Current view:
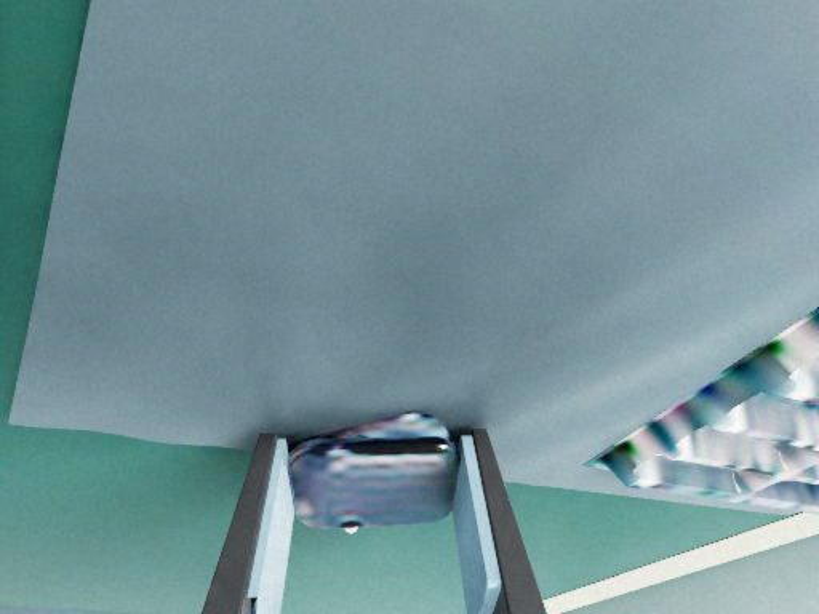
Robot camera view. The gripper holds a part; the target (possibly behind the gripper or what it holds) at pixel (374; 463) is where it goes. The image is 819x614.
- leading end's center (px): [375, 477]
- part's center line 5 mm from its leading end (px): [375, 493]
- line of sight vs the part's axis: 55.1 degrees
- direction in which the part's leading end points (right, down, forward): [-0.07, -0.59, 0.81]
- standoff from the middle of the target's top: 4.1 mm
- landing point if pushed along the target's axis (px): [374, 463]
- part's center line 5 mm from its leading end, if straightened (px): [375, 495]
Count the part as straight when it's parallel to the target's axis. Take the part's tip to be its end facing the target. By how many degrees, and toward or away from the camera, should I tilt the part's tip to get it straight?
11.1 degrees, toward the camera.
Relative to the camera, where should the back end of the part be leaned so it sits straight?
Away from the camera
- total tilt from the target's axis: 11.1 degrees
